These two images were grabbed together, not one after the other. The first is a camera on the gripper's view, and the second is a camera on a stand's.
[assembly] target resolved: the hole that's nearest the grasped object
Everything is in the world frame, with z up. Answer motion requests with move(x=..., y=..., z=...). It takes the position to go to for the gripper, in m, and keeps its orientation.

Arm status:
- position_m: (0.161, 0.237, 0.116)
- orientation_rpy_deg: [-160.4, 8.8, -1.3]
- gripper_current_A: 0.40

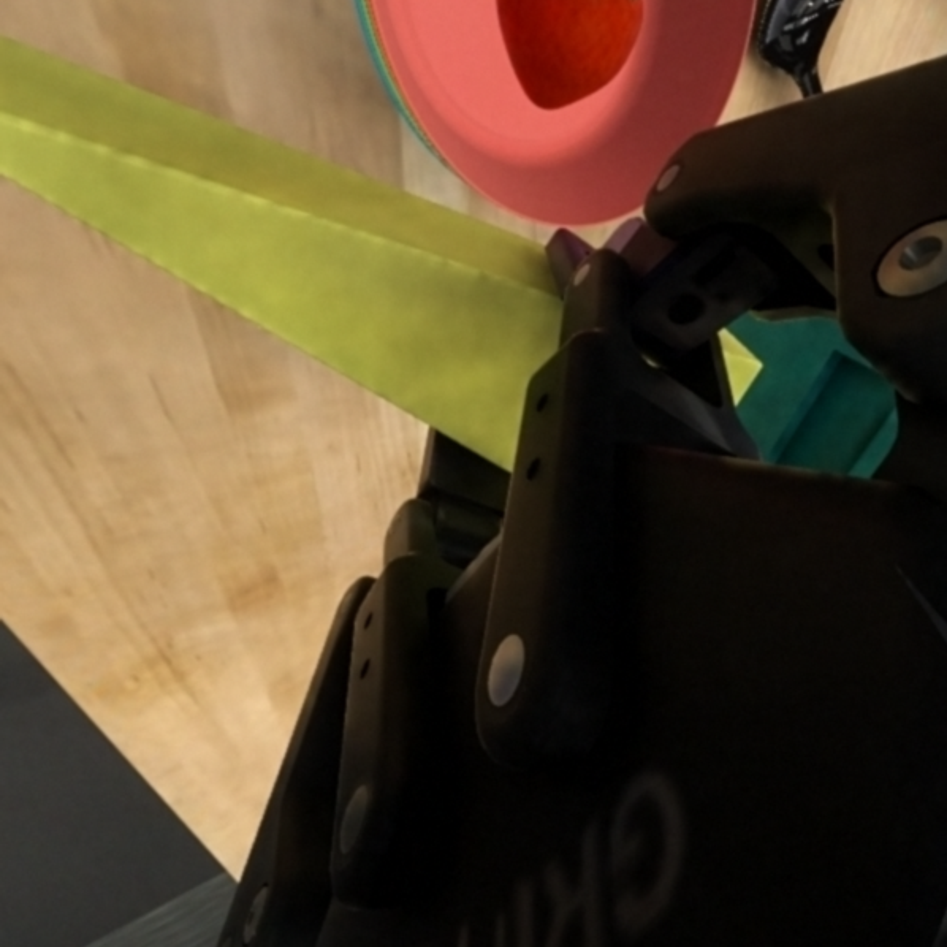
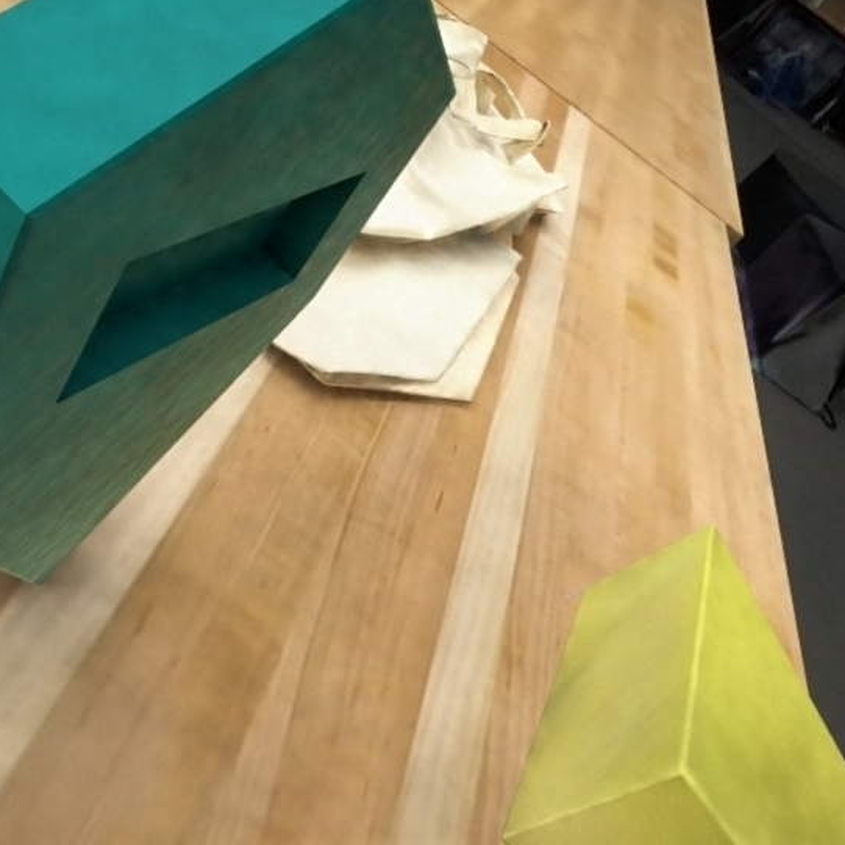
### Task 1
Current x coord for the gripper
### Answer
0.161 m
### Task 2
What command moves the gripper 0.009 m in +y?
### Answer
move(x=0.161, y=0.246, z=0.116)
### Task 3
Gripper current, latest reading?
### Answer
0.40 A
